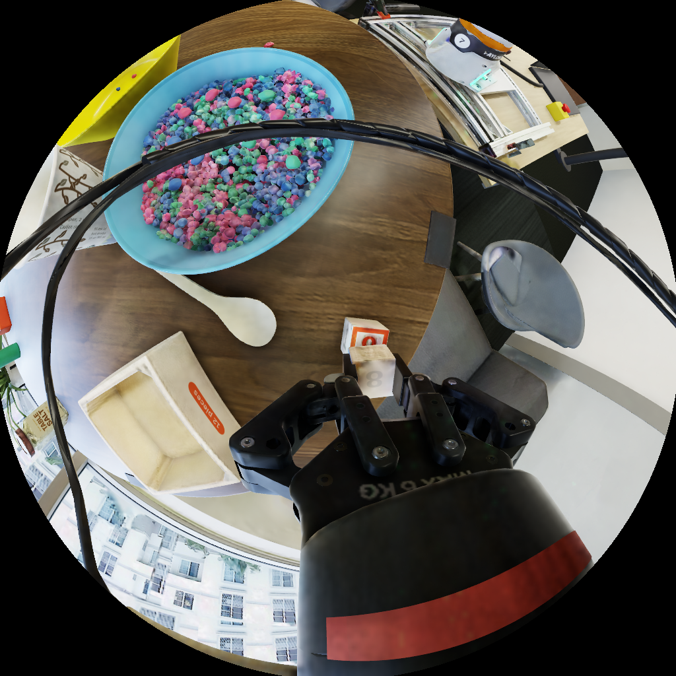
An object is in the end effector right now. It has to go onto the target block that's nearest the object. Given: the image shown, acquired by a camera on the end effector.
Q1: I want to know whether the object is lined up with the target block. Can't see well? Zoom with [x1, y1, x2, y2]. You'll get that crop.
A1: [340, 330, 440, 430]
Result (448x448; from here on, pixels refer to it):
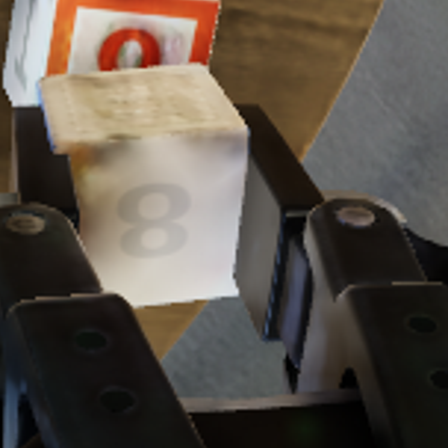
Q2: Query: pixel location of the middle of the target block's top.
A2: (127, 74)
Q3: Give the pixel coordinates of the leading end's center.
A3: (122, 146)
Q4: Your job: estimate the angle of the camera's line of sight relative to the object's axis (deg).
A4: 26
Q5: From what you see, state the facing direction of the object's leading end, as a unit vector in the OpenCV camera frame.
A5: [-0.04, -0.32, 0.95]
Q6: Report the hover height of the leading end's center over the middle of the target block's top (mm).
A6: 3.3
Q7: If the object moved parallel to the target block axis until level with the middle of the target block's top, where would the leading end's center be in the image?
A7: (117, 139)
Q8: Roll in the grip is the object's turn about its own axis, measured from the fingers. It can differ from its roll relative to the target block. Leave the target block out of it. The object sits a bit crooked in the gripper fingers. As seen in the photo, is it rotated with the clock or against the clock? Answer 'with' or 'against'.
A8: against
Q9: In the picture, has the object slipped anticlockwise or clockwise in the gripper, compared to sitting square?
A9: anticlockwise
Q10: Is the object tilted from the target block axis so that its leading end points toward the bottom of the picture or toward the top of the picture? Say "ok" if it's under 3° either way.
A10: ok
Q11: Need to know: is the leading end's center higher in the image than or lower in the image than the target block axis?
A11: Lower
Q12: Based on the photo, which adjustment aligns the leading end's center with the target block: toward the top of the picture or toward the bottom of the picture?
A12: Up
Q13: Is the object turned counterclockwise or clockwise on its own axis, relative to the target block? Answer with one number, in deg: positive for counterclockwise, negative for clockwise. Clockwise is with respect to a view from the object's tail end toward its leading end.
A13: +12
